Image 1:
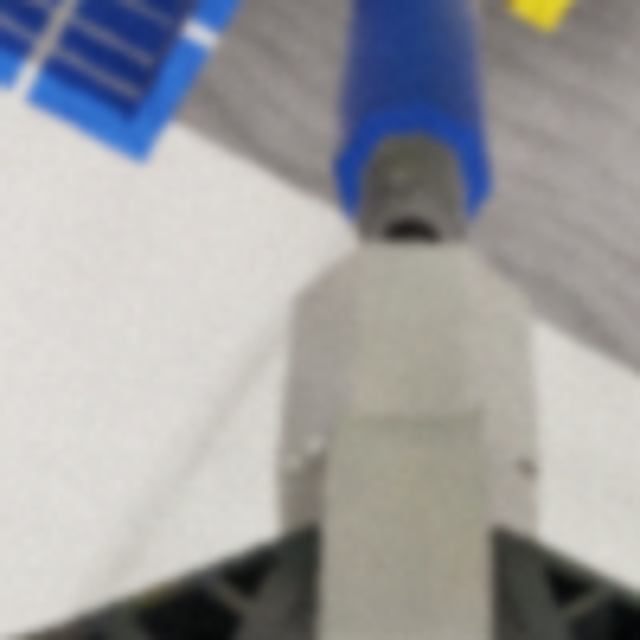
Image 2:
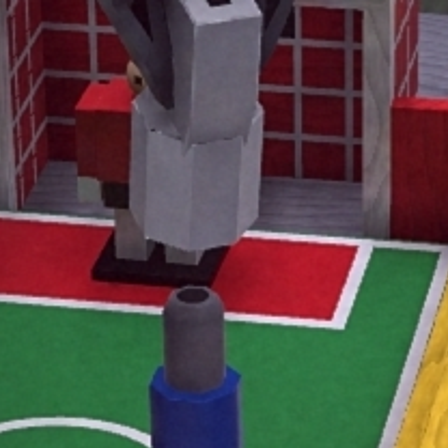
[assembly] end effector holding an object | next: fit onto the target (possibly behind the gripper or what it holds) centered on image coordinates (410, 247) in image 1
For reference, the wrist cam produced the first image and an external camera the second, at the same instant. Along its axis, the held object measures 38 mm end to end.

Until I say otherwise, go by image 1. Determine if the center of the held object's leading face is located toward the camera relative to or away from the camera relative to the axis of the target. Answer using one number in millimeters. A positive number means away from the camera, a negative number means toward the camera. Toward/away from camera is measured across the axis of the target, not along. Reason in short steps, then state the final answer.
Image 1: leading end at [411, 335], target at [410, 247]
Image 2: leading end at [193, 214], target at [193, 295]
Let g be the gap along the axis, d the offset away from image 1's camera, and s the offset to the right in image 1
s ≈ 0.1 mm
In image 1 it looks 6.0 mm out along the axis: 0.42 g + 0.91 d = 6.0
In image 2 it looks 11.0 mm out along the axis: 0.88 g - 0.45 d + 0.14 s = 11.0
Solving: g = 12.8 mm, d = 0.7 mm
=> 0.7
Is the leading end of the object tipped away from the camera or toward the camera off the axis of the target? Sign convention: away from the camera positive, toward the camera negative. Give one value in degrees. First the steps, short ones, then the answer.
If it were straight, the object would be seen about 27° from end-on
It's seen about 38° from end-on
Its rear end leans 38 - 27 = 11° away from the camera, so its leading end points toward the camera
=> -11
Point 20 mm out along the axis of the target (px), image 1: [408, 377]
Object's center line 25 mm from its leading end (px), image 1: [406, 599]
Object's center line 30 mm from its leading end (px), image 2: [201, 28]
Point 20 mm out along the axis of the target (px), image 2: [189, 163]
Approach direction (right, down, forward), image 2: [0.00, 0.88, 0.48]
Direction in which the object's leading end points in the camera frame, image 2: [-0.06, 0.78, 0.62]
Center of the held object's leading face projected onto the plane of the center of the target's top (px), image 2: [195, 297]
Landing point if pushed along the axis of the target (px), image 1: [412, 256]
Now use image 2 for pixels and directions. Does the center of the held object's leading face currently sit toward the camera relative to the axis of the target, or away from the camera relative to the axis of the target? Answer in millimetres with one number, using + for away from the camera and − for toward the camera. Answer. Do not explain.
-0.6
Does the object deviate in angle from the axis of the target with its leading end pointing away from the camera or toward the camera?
Away
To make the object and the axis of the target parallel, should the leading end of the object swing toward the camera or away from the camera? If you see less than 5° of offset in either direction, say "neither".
Toward
